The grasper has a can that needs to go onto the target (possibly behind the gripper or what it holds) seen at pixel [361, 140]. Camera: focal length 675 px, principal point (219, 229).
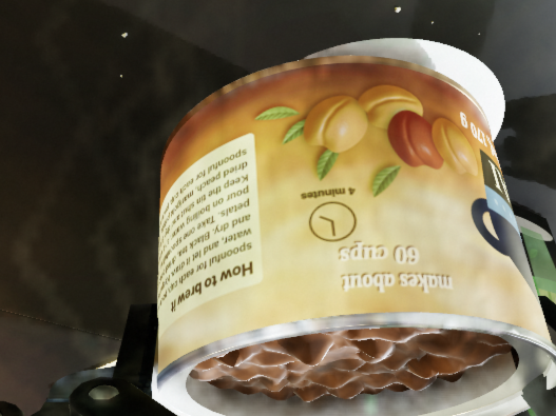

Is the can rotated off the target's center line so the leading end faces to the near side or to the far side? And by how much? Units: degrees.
0 deg

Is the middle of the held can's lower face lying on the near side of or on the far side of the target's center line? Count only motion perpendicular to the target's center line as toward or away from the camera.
far side

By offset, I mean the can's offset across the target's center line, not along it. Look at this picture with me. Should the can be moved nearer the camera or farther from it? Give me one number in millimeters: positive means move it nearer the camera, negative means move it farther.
+1.1 mm
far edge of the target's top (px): (369, 210)
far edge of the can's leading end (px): (336, 248)
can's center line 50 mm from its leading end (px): (343, 352)
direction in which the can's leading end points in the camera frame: [-0.02, -0.86, 0.52]
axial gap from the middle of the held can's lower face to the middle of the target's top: 7.3 mm
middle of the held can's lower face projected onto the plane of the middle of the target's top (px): (318, 150)
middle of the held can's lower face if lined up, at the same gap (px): (365, 162)
